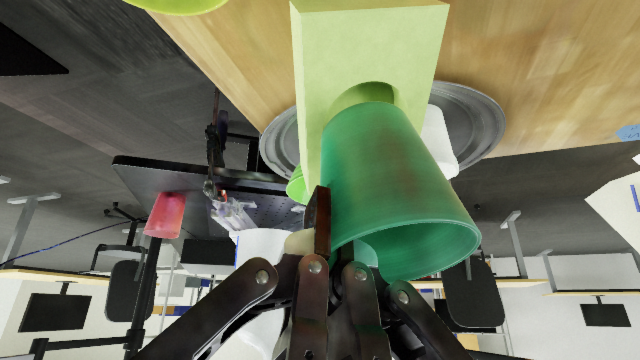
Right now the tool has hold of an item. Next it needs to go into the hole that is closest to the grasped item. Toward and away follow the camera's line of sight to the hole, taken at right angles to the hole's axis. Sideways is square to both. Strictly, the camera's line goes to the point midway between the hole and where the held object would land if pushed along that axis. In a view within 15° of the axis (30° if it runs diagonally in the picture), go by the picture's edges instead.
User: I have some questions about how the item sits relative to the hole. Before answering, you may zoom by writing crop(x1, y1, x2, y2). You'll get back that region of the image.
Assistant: crop(250, 10, 550, 310)
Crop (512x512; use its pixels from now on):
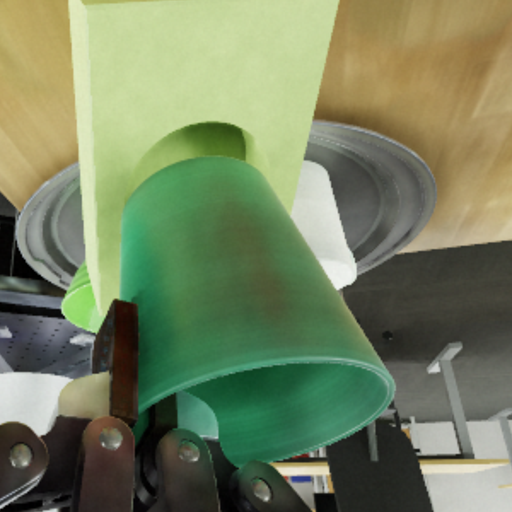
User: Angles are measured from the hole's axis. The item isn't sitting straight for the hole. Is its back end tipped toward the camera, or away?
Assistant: Away
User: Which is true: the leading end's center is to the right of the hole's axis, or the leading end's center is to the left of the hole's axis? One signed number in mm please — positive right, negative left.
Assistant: -4.7
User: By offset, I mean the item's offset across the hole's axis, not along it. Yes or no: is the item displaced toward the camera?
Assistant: Yes
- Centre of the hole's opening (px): (198, 195)
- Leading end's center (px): (195, 213)
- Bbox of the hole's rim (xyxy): [124, 121, 270, 257]
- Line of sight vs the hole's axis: 35°
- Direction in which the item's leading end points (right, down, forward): [-0.11, -0.80, 0.59]
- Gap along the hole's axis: 22.8 mm
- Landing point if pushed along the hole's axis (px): (177, 185)
